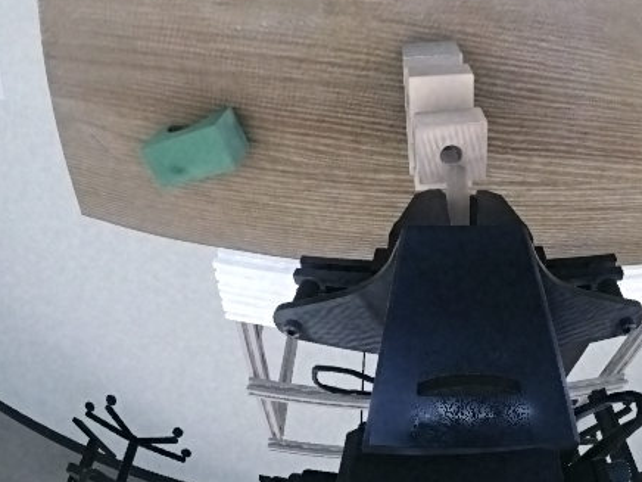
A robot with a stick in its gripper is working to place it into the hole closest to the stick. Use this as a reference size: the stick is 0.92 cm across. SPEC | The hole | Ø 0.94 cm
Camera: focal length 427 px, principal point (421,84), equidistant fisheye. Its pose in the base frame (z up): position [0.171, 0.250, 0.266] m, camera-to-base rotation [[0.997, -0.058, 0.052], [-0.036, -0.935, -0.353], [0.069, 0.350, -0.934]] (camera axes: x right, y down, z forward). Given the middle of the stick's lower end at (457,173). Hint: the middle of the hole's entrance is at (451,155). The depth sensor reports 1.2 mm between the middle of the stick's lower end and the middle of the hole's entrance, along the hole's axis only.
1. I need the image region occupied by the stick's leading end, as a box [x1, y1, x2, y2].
[446, 164, 467, 181]

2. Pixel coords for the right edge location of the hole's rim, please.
(462,152)

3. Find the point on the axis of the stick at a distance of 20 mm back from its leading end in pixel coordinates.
(457,200)

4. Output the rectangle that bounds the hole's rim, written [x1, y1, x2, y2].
[440, 145, 462, 165]

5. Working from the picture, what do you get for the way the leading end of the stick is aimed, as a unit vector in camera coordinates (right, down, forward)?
[0.06, -0.36, 0.93]

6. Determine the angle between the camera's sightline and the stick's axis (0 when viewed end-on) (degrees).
33

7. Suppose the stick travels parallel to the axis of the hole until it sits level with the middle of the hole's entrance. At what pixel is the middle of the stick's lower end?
(456,171)

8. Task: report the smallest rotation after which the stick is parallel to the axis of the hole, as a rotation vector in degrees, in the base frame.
[-1, 7, 0]

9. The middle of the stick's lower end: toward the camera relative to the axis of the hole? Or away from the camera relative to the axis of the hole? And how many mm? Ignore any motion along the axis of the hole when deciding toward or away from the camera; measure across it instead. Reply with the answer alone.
8.8 mm away

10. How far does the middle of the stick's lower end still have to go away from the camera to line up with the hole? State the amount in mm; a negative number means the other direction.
-8.8

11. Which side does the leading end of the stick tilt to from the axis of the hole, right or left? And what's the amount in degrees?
7 degrees right

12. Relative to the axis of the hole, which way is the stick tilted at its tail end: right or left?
Left

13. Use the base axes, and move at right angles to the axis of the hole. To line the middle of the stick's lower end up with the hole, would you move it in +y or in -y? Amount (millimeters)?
8.5 mm +y
